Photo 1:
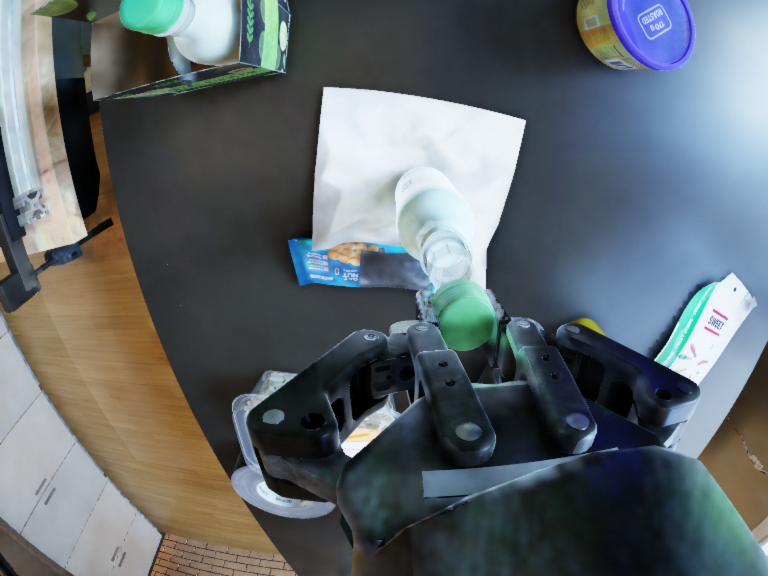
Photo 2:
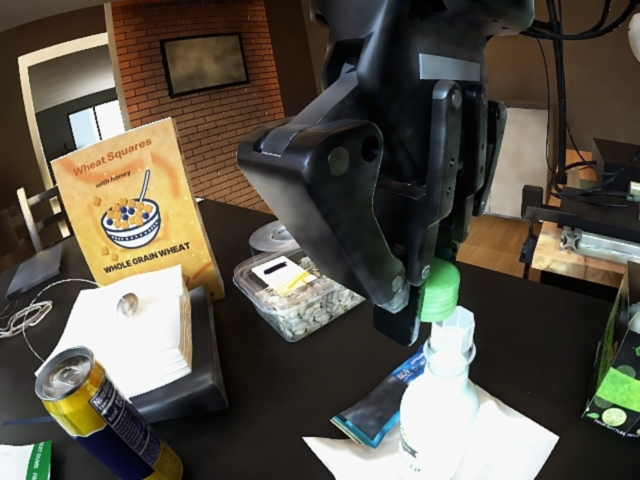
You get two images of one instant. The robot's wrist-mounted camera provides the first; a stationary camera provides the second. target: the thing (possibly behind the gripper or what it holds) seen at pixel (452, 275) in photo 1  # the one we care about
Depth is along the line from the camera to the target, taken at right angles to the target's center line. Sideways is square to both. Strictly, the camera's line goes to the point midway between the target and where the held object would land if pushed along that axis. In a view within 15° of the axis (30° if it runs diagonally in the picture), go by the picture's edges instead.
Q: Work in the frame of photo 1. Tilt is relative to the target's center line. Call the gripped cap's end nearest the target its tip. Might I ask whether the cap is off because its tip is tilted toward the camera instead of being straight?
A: No
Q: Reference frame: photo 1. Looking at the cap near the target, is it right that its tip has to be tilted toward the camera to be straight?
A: Yes
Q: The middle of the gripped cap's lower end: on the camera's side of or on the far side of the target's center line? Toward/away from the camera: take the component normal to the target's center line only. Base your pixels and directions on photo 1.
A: far side
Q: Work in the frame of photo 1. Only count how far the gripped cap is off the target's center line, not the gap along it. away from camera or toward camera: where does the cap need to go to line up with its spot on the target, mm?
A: toward camera, 12 mm
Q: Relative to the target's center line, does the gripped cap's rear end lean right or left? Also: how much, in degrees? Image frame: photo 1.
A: 2° right
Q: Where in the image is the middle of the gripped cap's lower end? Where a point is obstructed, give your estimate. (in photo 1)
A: (459, 306)
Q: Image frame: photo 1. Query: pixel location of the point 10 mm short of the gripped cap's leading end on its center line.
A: (463, 316)
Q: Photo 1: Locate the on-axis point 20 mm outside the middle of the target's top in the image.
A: (460, 297)
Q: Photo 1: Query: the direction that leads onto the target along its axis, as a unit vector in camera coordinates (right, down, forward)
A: [0.02, -0.47, 0.88]
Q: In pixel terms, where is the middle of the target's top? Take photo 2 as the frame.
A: (453, 318)
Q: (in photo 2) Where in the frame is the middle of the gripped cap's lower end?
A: (428, 302)
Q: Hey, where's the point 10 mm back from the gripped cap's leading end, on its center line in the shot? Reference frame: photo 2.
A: (430, 285)
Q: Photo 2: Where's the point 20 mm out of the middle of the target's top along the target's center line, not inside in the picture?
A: (456, 282)
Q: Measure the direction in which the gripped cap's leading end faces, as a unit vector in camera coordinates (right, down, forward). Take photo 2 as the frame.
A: [0.11, 0.88, 0.47]
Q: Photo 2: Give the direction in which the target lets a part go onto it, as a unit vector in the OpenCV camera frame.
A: [0.16, 0.90, 0.41]
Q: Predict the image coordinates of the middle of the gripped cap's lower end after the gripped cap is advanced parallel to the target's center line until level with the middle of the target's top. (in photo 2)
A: (427, 313)
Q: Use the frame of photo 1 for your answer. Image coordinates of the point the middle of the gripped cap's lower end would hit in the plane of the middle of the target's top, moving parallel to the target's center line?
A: (456, 299)
